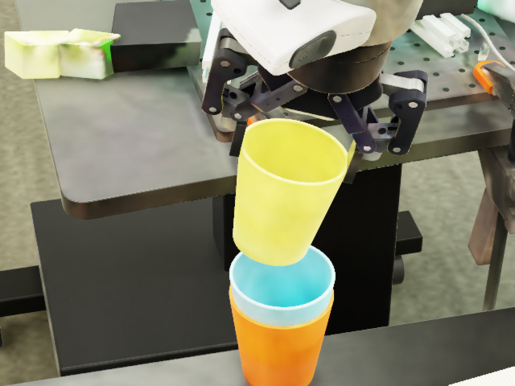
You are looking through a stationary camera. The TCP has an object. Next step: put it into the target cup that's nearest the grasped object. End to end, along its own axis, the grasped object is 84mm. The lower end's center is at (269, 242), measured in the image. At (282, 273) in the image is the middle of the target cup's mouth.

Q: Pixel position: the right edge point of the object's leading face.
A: (306, 249)
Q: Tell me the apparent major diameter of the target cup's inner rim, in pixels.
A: 99 px
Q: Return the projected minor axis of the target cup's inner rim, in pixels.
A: 65 px
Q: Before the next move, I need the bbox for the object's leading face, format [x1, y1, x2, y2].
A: [232, 219, 306, 267]
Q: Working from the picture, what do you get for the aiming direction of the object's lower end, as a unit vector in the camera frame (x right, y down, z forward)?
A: [-0.21, 0.79, 0.57]
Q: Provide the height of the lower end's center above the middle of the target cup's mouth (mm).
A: 25 mm
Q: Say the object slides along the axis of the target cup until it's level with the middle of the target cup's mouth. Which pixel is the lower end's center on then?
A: (268, 268)
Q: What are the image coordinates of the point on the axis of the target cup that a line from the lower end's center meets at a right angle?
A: (283, 246)
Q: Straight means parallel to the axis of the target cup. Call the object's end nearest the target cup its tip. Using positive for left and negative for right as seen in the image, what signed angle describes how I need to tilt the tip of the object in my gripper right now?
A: -11°
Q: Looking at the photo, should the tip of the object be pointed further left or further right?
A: It should be pointed further right.
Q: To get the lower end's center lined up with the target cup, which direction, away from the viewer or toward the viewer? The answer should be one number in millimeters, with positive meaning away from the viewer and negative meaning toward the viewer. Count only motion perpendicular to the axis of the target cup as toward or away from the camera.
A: -4
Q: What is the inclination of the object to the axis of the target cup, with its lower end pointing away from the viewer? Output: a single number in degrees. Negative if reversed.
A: -3
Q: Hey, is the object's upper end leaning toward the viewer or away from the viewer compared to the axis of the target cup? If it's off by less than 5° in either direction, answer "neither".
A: neither
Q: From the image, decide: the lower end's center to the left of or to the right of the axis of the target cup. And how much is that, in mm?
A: Left, 10 mm
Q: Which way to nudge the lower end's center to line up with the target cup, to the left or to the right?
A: Right
